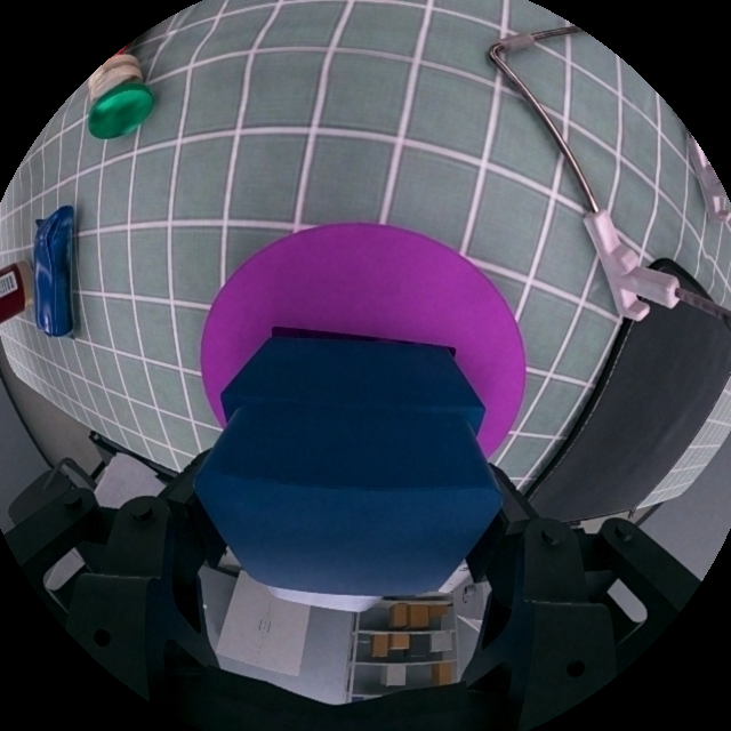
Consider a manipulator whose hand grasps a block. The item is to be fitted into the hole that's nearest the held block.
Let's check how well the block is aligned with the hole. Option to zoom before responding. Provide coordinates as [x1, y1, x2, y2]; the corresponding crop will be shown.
[120, 310, 510, 700]
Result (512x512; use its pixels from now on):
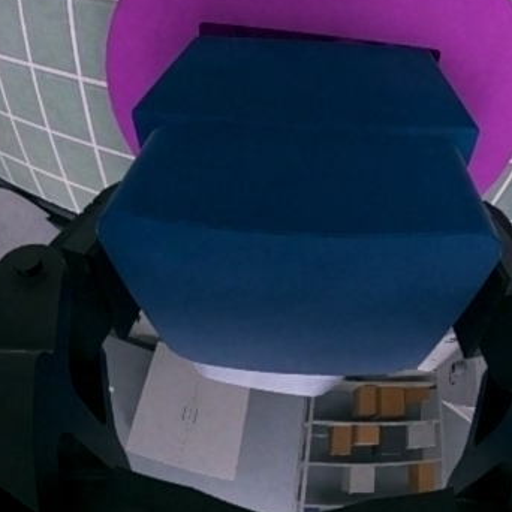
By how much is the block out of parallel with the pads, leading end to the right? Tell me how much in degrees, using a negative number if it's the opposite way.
0
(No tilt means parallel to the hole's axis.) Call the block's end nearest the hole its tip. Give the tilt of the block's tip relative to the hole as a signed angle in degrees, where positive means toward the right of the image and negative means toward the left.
-3°
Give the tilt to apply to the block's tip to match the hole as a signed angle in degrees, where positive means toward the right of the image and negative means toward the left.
+3°
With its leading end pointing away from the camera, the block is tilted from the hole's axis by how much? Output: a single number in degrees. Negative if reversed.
4
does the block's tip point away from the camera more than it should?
yes
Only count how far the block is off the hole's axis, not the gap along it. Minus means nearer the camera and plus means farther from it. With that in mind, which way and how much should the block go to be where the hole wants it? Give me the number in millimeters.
+1.0 mm
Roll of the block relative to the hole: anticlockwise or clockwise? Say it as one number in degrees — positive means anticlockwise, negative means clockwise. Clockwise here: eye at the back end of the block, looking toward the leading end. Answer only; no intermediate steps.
2
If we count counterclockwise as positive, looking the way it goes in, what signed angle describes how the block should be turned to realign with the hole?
-2°
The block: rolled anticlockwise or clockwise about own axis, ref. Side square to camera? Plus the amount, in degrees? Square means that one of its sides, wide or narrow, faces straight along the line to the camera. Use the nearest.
1° anticlockwise
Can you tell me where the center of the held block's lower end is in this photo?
(305, 140)
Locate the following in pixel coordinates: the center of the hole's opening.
(309, 133)
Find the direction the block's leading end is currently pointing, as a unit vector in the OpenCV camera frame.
[0.00, -0.43, 0.90]
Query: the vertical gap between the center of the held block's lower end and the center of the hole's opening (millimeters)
4.6
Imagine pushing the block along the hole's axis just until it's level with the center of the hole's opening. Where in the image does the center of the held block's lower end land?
(307, 130)
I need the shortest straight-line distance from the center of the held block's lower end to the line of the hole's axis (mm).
1.2
